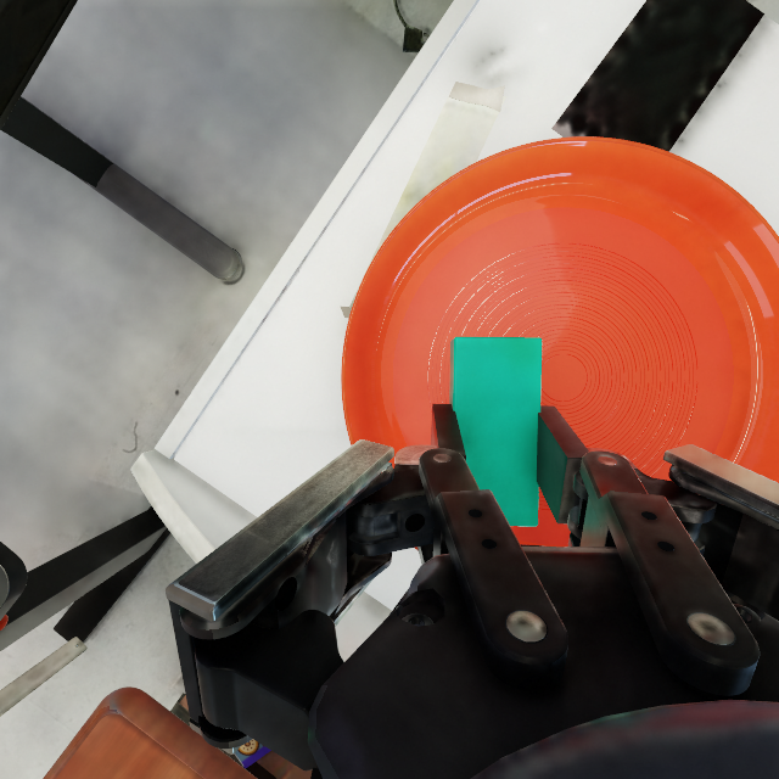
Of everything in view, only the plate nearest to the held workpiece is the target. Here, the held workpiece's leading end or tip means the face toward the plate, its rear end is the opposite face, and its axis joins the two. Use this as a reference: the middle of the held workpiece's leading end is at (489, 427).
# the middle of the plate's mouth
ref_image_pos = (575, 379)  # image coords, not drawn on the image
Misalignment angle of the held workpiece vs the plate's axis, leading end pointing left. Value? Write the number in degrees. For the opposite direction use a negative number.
0
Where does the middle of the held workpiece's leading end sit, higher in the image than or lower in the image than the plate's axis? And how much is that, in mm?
17 mm lower
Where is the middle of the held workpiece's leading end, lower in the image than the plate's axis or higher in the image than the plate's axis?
Lower
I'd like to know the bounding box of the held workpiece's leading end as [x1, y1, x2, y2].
[447, 339, 531, 515]
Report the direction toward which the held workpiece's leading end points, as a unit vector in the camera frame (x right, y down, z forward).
[0.03, -0.02, 1.00]
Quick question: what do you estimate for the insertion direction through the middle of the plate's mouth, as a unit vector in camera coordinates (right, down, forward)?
[0.03, -0.02, 1.00]
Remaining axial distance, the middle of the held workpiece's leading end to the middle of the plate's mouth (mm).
22 mm
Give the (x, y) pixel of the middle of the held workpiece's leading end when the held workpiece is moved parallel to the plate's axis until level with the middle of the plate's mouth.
(479, 422)
